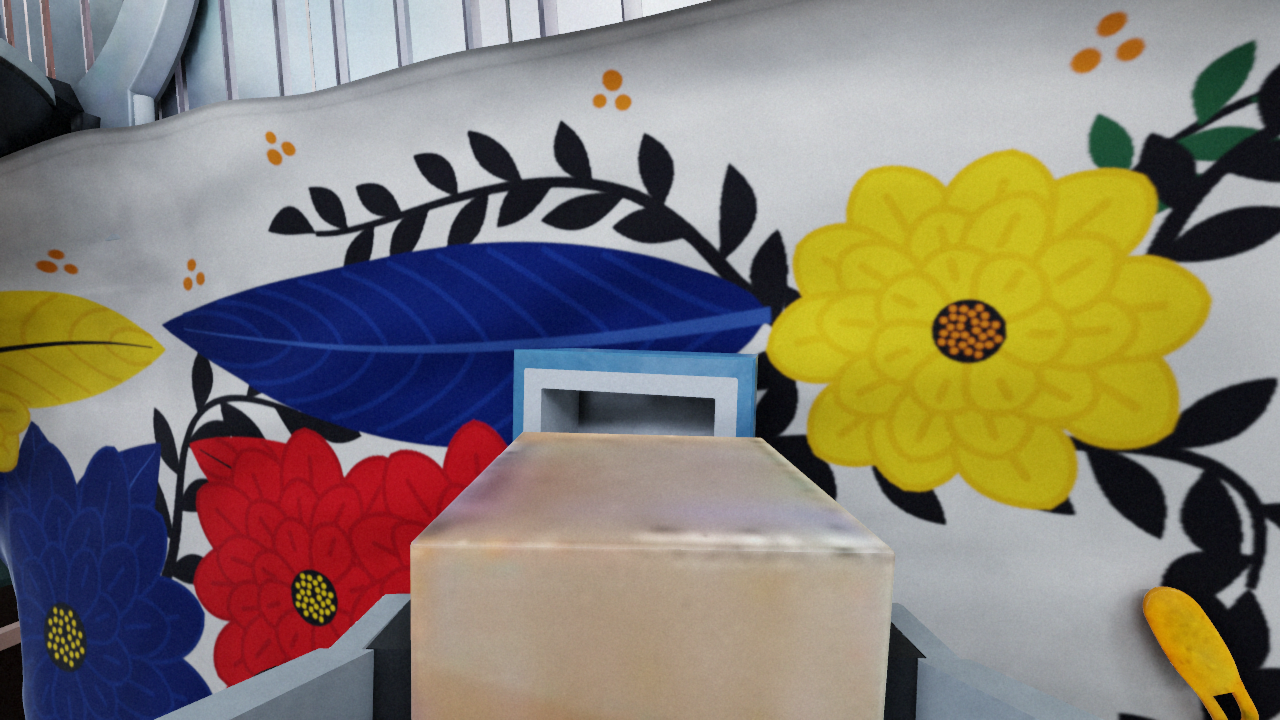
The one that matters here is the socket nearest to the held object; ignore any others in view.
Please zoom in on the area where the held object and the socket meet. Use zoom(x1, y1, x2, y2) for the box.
zoom(320, 160, 880, 720)
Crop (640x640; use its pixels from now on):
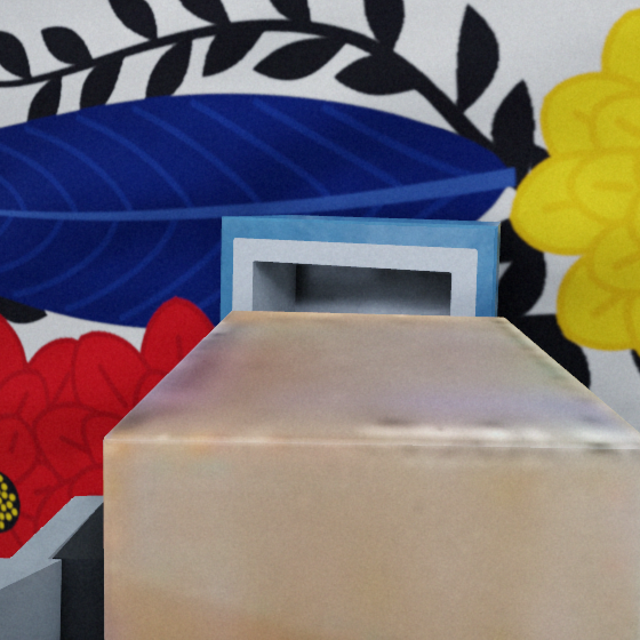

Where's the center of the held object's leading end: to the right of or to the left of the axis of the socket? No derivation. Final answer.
right

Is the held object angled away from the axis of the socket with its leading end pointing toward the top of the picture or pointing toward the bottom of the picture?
up

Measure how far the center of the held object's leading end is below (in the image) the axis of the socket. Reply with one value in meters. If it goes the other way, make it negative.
0.0055

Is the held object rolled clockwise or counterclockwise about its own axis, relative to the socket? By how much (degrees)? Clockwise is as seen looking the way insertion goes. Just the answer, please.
0°

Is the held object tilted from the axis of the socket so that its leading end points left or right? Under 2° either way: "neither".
left

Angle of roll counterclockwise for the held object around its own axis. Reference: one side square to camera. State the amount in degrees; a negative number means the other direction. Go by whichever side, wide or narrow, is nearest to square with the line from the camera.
-4

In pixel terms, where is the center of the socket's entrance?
[344, 368]

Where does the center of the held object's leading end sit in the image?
[364, 446]

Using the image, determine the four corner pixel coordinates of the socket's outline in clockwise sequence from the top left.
[253, 260], [451, 272], [444, 486], [249, 454]

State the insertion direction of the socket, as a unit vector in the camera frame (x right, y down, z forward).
[0.26, -0.03, 0.96]

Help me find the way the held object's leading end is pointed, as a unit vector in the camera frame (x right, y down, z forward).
[-0.02, -0.07, 1.00]

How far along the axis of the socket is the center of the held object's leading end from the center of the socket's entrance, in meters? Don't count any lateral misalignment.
0.0351 m

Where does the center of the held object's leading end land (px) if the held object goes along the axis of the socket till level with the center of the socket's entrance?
[397, 392]
